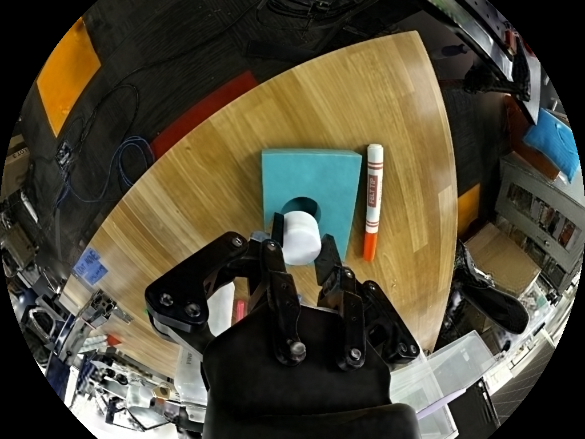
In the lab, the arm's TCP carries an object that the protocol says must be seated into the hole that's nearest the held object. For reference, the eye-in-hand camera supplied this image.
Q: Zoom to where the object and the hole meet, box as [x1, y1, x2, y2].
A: [220, 180, 330, 290]
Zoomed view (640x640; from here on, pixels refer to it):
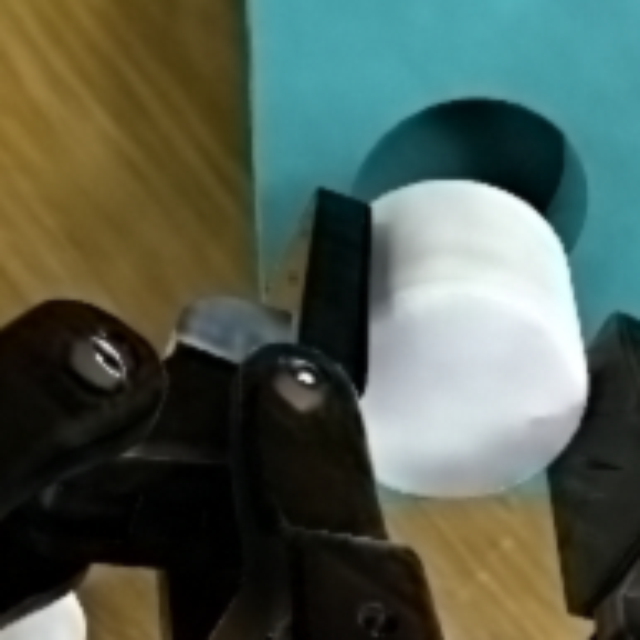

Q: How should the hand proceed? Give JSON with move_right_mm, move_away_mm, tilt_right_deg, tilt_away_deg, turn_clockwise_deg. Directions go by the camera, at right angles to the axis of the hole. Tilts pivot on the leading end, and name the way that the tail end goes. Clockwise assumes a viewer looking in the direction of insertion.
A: {"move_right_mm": 6.2, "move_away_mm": -1.9, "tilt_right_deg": 6, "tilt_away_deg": 1, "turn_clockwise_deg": 0}
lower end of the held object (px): (446, 287)
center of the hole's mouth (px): (469, 210)
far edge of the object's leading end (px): (473, 382)
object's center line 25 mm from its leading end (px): (452, 400)
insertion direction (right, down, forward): [-0.11, -0.49, 0.86]
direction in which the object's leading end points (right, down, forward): [-0.01, -0.51, 0.86]
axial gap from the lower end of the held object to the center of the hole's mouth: 15.9 mm
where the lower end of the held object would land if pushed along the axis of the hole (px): (433, 231)
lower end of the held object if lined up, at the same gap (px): (486, 265)
